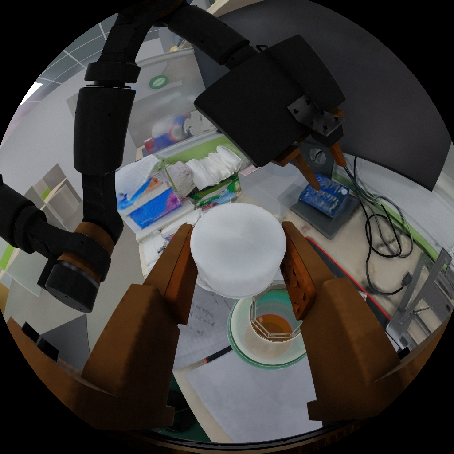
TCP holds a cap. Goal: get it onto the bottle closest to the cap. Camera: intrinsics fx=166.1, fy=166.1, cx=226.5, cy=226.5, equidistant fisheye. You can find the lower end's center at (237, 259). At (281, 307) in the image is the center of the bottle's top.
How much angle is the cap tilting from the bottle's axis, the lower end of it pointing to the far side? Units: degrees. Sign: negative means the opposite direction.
+4
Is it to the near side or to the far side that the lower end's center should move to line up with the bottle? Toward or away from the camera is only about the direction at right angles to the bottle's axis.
near side
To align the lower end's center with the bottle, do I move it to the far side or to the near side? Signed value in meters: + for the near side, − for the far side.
+0.0166
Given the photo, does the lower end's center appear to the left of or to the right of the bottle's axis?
left
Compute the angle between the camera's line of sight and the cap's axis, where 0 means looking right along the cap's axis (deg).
26
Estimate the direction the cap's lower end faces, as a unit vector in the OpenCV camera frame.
[0.05, 0.61, 0.79]
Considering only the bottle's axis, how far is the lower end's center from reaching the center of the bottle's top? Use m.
Can't tell exactly from nearly end-on: roughly 0.0090 to 0.0200 m. A side view would help.
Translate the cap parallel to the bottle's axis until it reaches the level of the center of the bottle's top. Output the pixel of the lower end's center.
(241, 272)
